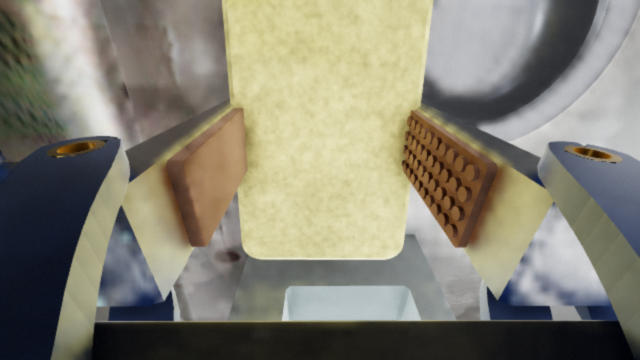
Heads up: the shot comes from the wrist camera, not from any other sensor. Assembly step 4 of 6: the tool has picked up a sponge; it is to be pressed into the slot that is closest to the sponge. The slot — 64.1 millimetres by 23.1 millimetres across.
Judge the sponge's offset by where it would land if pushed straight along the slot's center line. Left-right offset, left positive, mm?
14.0 mm

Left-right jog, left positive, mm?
-14.0 mm

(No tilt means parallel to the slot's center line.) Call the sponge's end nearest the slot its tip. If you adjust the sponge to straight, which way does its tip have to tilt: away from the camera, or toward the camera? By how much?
Away from the camera, 13.3 degrees

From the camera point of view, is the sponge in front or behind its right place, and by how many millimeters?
Behind, 1.4 mm

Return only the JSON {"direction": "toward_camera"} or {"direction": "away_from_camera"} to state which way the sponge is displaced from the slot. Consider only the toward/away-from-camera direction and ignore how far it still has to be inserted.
{"direction": "away_from_camera"}

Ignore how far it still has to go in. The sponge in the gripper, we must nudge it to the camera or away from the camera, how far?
To the camera, 1.4 mm.
